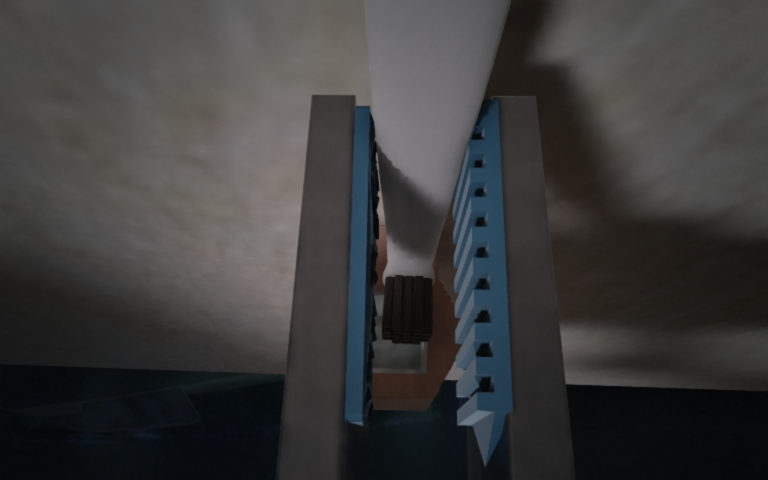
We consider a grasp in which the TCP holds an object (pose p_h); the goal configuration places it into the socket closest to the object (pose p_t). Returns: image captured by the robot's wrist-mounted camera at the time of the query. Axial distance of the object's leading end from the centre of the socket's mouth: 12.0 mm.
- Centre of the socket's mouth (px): [395, 331]
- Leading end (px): [406, 314]
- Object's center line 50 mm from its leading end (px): [412, 257]
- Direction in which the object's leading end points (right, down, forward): [0.01, 0.32, 0.95]
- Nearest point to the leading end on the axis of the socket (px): [395, 322]
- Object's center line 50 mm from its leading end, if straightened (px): [410, 259]
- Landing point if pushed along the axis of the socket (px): [406, 322]
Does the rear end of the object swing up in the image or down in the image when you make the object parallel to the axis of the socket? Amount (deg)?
0 degrees
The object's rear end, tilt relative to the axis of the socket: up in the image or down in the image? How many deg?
0 degrees
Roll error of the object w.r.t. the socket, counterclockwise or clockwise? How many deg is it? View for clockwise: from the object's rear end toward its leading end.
Clockwise, 1 degree
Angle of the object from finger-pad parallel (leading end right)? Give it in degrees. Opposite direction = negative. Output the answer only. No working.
0
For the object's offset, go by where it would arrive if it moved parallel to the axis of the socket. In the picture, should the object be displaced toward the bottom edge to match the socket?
Yes
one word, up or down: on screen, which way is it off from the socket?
up
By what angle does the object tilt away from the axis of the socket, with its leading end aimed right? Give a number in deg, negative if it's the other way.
0
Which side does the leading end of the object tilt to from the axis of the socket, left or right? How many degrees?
0 degrees
